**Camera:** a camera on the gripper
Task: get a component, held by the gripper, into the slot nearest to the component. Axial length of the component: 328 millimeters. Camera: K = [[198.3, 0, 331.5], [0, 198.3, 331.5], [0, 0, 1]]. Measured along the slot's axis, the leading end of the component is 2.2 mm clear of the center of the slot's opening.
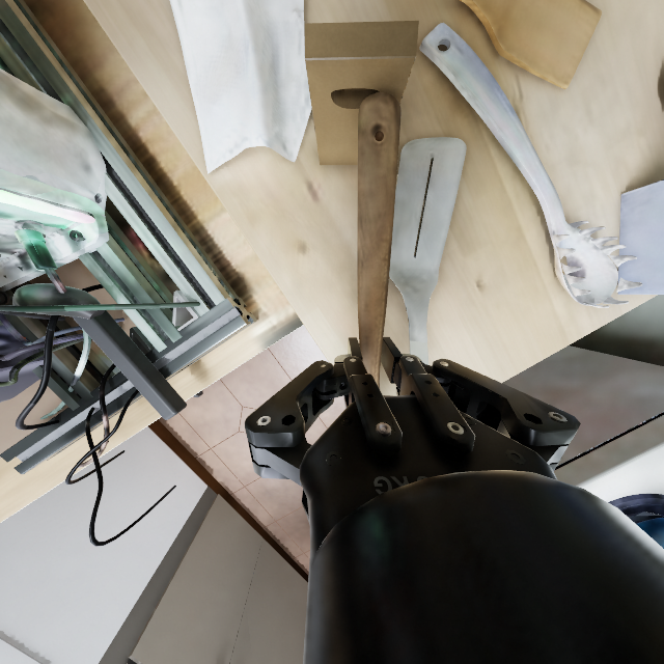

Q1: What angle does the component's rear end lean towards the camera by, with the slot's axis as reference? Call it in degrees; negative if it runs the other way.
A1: 1
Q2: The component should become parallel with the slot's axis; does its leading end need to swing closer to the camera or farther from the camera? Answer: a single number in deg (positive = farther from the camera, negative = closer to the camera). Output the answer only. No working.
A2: -1
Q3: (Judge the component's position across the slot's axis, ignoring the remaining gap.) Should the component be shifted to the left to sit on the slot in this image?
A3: Yes
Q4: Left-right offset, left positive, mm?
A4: -16.3 mm
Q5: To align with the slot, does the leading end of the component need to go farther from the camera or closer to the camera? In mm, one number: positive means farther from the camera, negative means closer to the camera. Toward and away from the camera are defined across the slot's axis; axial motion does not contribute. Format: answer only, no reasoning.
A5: 0.4
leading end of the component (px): [379, 99]
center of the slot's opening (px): [354, 99]
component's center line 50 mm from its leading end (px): [376, 184]
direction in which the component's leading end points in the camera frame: [0.00, -0.98, -0.18]
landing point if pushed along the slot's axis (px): [379, 95]
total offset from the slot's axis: 16.3 mm
